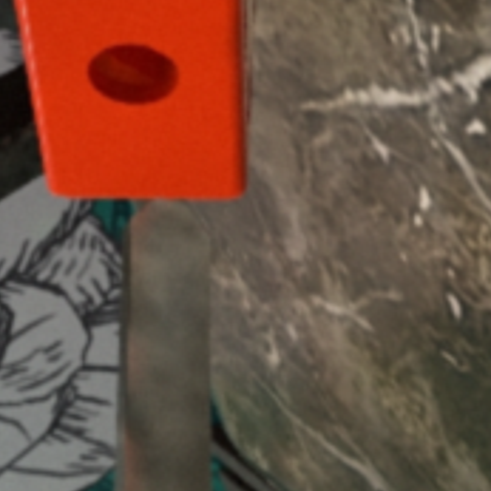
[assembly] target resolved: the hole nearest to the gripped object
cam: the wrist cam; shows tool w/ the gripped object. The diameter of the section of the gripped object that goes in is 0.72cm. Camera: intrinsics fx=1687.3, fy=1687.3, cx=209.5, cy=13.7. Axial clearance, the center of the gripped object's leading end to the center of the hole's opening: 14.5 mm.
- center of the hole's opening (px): (133, 74)
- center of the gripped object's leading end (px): (166, 205)
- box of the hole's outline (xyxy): [87, 43, 179, 104]
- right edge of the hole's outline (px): (179, 78)
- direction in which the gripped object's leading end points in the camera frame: [0.00, -0.75, 0.66]
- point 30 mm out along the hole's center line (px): (105, 360)
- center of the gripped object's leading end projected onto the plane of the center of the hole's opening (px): (176, 77)
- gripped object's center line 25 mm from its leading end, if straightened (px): (146, 473)
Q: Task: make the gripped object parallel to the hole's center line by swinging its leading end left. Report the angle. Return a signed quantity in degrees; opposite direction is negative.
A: -3
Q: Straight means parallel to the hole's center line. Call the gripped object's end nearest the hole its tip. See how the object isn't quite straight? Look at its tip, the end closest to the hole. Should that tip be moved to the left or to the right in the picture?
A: Right
